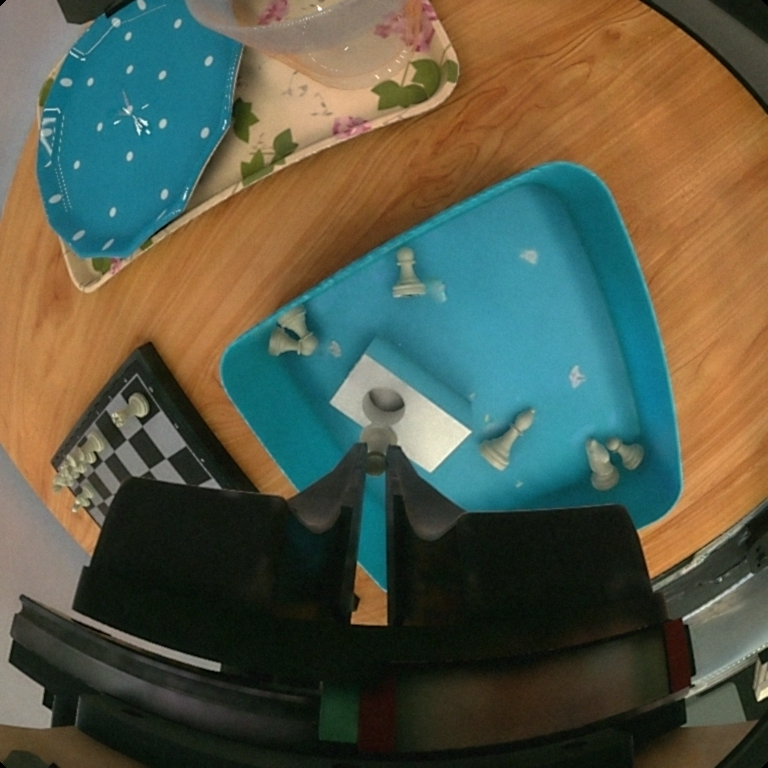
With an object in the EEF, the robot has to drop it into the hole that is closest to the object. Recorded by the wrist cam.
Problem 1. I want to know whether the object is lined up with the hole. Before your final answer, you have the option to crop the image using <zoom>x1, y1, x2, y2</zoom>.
<zoom>320, 370, 450, 500</zoom>
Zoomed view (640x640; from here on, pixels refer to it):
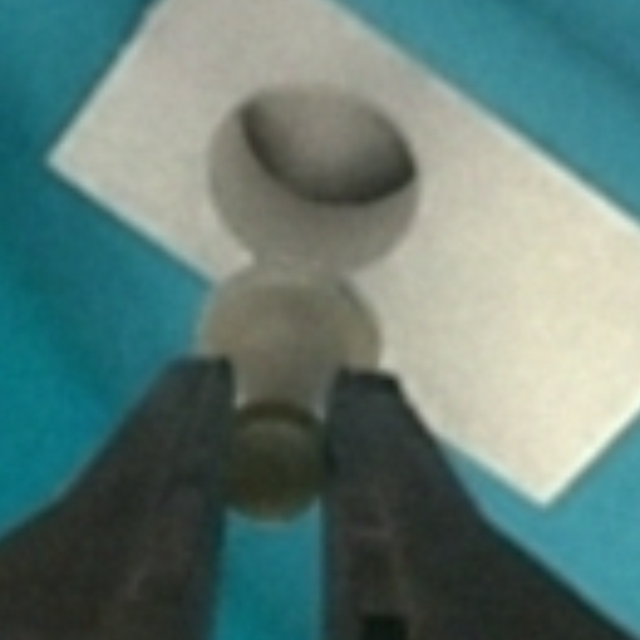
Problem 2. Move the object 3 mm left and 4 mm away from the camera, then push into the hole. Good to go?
Not yet. That move goes the wrong way. Tilt the object's tail end 6° left, pivoting on its leading end. Shift the object 3 mm left and 4 mm towards the camera. Then push it straight in.
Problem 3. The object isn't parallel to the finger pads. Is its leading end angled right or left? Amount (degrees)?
3° right
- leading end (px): (290, 335)
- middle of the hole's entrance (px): (312, 181)
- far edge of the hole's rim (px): (280, 268)
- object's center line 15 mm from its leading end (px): (276, 434)
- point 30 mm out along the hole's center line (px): (248, 342)
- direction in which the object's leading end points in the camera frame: [0.06, -0.42, 0.91]
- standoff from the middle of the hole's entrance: 21 mm
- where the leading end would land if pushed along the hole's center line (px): (330, 222)
